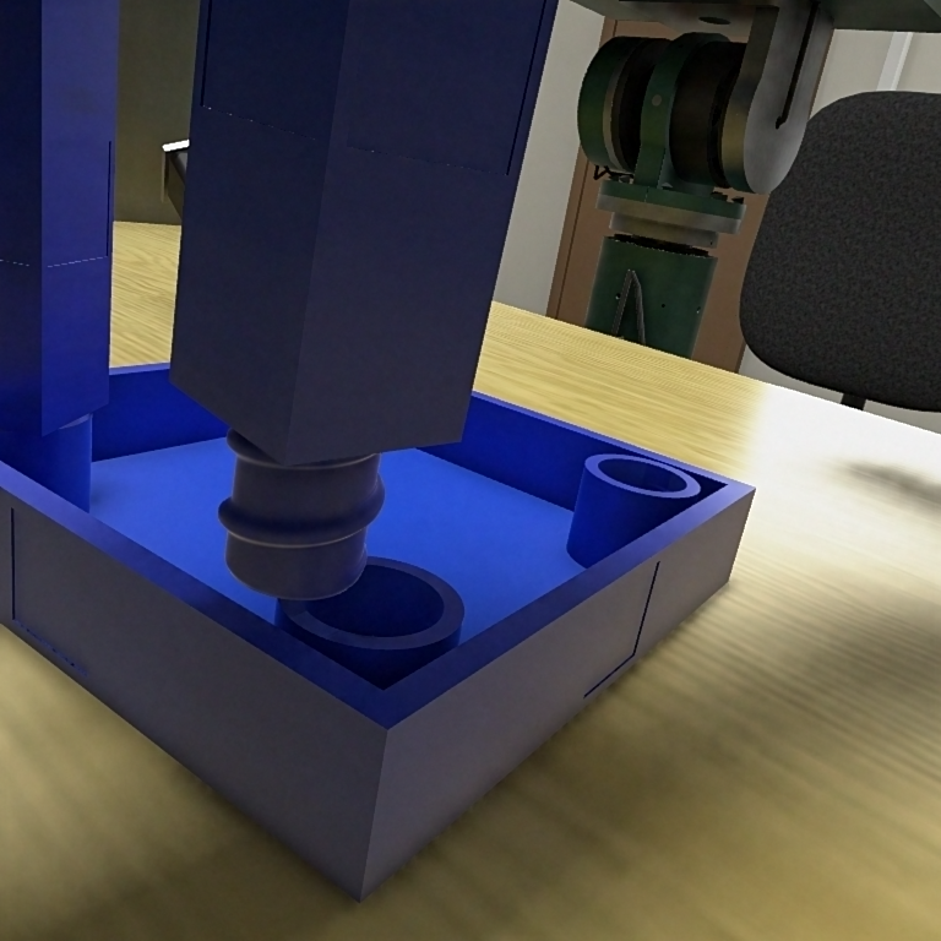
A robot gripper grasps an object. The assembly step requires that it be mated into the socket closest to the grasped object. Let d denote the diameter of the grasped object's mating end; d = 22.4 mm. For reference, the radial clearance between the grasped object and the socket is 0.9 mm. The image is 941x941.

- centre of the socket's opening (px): (372, 598)
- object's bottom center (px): (294, 566)
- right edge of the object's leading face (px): (361, 575)
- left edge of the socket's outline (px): (298, 590)
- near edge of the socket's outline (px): (370, 636)
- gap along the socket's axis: 9.7 mm
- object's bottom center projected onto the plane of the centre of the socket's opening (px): (287, 622)
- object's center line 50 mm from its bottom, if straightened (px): (331, 228)
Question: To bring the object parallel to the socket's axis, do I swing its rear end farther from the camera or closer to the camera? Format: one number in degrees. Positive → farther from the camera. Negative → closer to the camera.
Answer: 3
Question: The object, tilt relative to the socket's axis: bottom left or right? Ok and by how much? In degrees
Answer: left, 2°
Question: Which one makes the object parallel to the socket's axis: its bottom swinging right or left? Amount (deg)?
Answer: right, 2°
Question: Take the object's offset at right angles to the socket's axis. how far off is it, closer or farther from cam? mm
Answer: closer, 10.4 mm
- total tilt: 3°
